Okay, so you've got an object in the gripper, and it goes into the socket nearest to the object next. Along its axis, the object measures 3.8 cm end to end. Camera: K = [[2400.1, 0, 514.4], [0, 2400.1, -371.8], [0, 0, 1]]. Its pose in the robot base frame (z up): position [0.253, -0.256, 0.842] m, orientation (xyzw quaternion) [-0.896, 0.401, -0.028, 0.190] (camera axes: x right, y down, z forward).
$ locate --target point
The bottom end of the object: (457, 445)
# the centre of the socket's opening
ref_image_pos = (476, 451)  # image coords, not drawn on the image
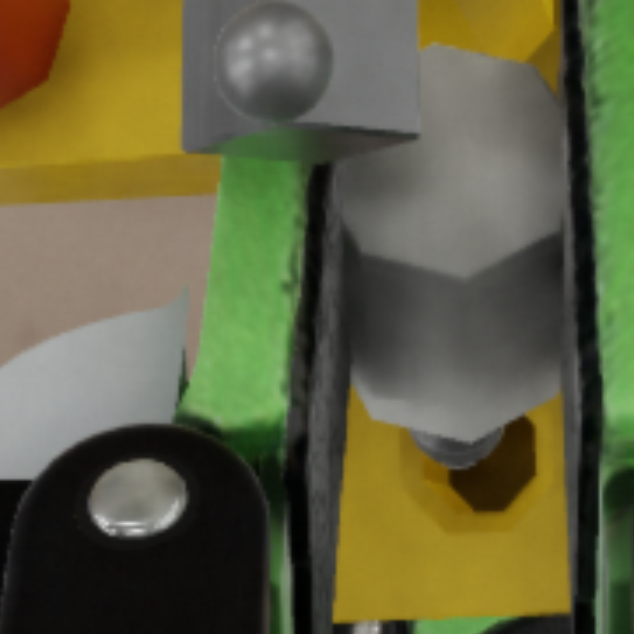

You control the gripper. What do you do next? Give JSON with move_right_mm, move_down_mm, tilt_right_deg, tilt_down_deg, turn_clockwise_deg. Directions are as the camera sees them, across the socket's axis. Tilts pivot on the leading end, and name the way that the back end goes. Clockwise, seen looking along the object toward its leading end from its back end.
{"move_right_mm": -0.5, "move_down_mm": -0.3, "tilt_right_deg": -6, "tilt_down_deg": 24, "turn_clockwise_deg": 0}
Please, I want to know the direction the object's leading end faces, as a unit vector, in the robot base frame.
[-0.36, -0.20, -0.91]
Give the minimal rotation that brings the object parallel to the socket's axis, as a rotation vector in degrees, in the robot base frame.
[12, -21, 0]
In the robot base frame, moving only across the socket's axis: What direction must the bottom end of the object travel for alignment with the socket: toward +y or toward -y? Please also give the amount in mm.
+y, 1 mm
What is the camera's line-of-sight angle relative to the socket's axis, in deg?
7 deg
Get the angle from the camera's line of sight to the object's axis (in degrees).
26 deg
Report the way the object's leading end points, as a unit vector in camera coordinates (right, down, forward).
[0.00, 0.71, 0.70]
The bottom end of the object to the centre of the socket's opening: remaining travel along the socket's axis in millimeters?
Can't tell exactly from nearly end-on: roughly 13 to 34 mm. A side view would help.
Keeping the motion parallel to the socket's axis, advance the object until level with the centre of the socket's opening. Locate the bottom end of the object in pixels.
(482, 454)
